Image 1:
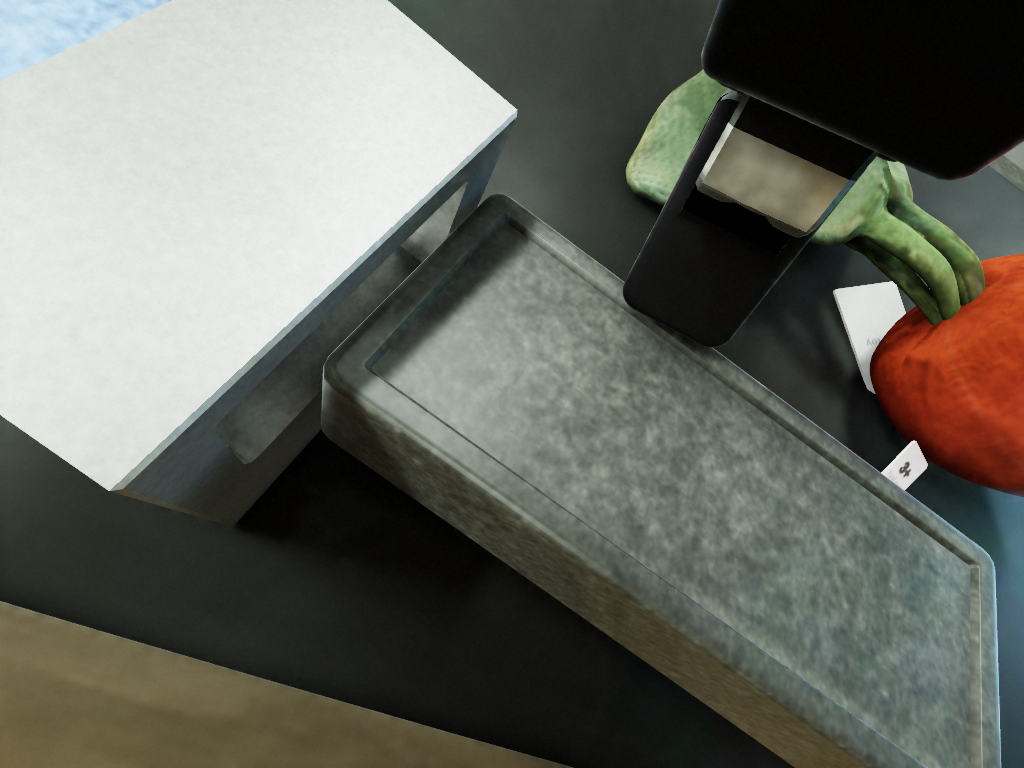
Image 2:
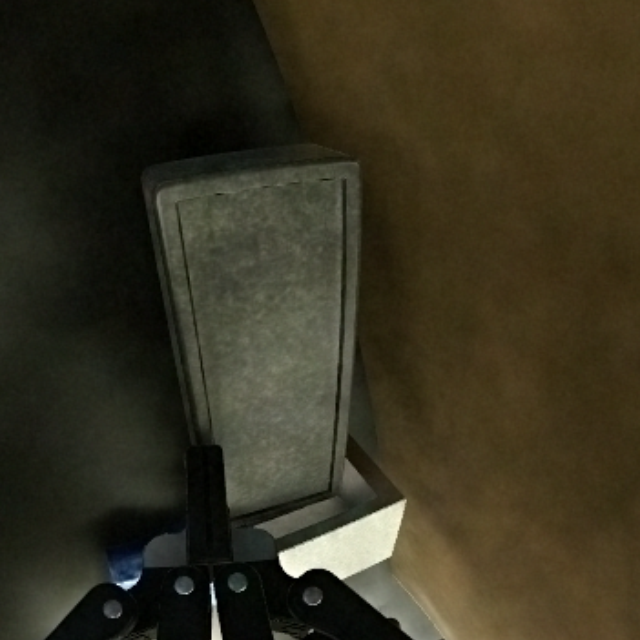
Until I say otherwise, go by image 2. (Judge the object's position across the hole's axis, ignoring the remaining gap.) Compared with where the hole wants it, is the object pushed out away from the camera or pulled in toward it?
Pushed out

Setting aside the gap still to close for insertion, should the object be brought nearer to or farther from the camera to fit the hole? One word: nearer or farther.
nearer

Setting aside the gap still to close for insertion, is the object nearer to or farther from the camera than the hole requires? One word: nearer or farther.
farther

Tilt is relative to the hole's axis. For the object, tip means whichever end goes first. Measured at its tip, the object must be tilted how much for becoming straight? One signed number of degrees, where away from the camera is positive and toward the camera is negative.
-3°

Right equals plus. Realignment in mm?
14.5 mm

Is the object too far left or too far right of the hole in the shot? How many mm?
Left, 14.5 mm

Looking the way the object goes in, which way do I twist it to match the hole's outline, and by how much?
Counterclockwise, 5°

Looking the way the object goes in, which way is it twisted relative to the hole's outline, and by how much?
Clockwise, 5°

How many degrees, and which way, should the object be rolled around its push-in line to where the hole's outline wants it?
5° counterclockwise.
